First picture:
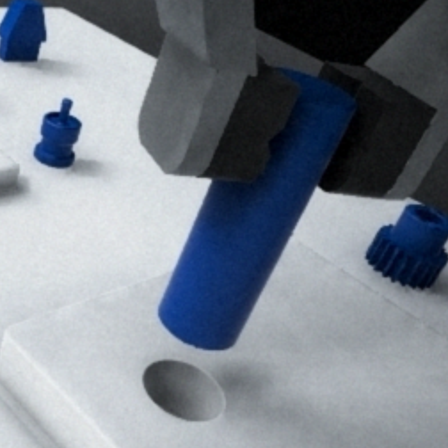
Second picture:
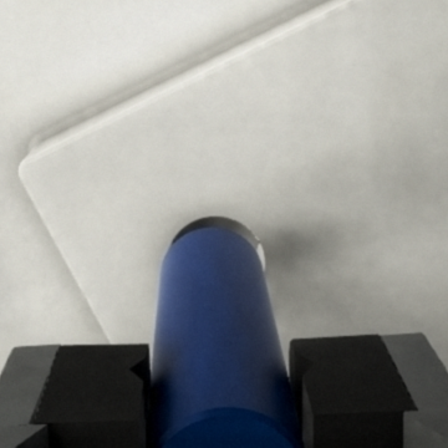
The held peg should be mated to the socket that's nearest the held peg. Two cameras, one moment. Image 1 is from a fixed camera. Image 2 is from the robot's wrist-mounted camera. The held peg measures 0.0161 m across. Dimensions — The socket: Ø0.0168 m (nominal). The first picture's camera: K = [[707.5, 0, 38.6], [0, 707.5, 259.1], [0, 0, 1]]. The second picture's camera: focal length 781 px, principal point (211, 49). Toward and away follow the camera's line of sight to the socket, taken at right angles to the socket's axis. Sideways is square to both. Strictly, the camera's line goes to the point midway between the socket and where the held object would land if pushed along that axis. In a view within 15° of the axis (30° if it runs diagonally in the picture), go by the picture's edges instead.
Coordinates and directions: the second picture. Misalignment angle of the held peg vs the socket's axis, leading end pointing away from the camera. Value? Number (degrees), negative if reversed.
1

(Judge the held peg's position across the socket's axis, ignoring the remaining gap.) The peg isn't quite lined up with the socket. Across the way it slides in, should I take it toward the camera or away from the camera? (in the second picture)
away

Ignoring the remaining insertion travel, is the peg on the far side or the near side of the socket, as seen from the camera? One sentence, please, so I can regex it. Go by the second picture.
It is on the near side.
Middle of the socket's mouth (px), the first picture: (184, 389)
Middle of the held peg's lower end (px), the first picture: (196, 324)
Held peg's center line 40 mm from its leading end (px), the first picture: (284, 137)
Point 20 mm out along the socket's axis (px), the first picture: (218, 312)
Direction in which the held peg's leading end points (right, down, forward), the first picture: [-0.24, 0.81, 0.53]
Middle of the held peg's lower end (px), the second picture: (211, 276)
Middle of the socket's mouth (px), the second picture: (215, 263)
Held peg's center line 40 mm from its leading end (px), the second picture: (222, 432)
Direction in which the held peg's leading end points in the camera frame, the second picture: [-0.03, -0.12, 0.99]
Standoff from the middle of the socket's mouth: 13.7 mm
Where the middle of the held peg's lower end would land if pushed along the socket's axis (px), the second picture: (212, 242)
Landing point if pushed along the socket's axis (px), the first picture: (174, 375)
